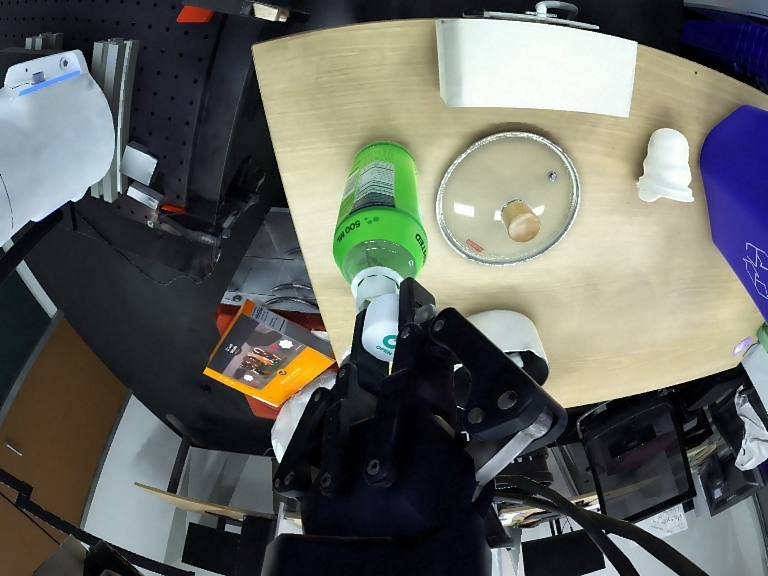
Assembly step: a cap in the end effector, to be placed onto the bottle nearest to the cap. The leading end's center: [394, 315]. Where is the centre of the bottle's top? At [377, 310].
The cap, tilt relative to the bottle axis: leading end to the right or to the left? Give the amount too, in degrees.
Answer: right, 4°

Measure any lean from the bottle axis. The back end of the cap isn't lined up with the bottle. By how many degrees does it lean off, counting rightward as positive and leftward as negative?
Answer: -4°

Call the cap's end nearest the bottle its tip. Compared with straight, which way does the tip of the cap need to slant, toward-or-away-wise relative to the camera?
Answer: Toward the camera

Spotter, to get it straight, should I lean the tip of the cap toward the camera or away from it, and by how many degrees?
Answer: Toward the camera, 5°

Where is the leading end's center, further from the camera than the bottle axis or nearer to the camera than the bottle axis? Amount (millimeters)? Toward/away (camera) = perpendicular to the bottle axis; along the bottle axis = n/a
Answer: nearer, 4.5 mm

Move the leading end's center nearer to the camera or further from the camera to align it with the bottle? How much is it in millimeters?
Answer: further, 4.5 mm
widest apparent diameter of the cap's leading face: 55 px
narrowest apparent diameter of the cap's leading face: 41 px
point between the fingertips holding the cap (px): [394, 304]
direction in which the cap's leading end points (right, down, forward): [0.09, -0.61, 0.79]
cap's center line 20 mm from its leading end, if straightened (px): [394, 344]
